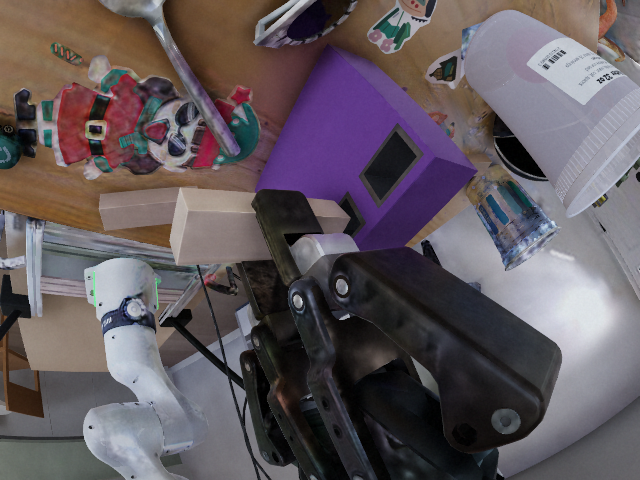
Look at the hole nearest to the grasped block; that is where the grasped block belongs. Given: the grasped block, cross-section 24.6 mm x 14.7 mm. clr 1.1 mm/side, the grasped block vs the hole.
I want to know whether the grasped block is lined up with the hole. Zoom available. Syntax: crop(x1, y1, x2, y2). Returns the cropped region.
crop(110, 100, 440, 430)
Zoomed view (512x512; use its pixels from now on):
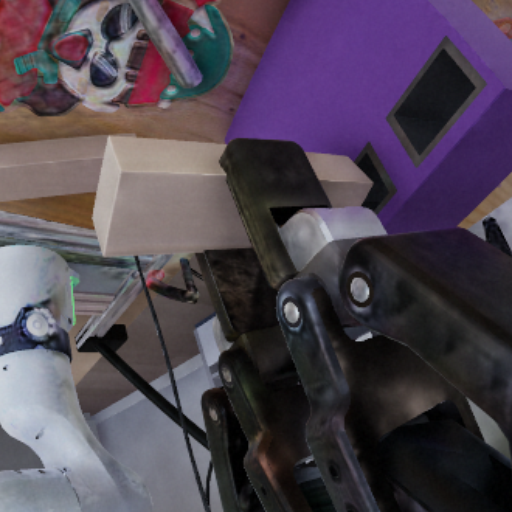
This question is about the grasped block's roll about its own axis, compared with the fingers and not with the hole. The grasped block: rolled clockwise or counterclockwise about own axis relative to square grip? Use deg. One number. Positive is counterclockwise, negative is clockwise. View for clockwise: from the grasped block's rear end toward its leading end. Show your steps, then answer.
Across its leading end, its midline runs from (327, 230) to (360, 169)
Square in the fingers, that would run from (323, 222) to (366, 176)
So it's rolled about 15° counterclockwise
Answer: +15
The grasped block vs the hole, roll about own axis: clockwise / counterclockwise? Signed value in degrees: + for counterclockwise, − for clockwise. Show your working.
Across its leading end, its midline runs from (327, 230) to (360, 169)
Matched to the hole, that would run from (323, 223) to (365, 175)
So it's rolled about 14° counterclockwise
Answer: +14
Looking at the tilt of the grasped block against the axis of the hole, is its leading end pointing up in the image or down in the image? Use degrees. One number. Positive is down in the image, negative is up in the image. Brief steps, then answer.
Leading end at (343, 200)
50 mm back along its center line: (199, 197)
If it were straight, that would be at (191, 203)
The difference has a component of 5.0 px up in the image
At about 3.87 px/mm, that's 5.0 / 3.87 = 1.3 mm
Its rear end leans asin(1.3 / 50) = 1° that way, so its leading end points down in the image
Answer: +1
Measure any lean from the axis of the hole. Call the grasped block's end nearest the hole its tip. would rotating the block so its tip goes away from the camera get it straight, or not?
no
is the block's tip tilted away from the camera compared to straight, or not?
yes
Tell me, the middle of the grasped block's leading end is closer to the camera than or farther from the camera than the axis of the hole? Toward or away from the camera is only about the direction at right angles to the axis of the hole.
Closer
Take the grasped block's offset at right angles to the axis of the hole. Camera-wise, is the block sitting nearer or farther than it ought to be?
nearer
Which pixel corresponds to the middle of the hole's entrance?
(356, 198)
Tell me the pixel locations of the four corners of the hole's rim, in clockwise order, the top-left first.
(366, 151), (389, 192), (347, 242), (329, 203)
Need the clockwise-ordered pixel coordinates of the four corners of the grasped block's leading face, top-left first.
(347, 155), (374, 183), (339, 245), (316, 216)
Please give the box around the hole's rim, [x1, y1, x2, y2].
[329, 151, 389, 242]
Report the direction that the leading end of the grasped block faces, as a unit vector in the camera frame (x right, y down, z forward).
[0.76, -0.01, 0.66]
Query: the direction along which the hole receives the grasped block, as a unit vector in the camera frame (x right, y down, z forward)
[0.82, -0.03, 0.58]
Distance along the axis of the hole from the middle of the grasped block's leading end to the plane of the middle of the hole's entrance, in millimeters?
6.9 mm
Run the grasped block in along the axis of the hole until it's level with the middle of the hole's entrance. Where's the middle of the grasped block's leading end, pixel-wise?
(360, 200)
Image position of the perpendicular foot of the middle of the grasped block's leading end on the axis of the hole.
(340, 198)
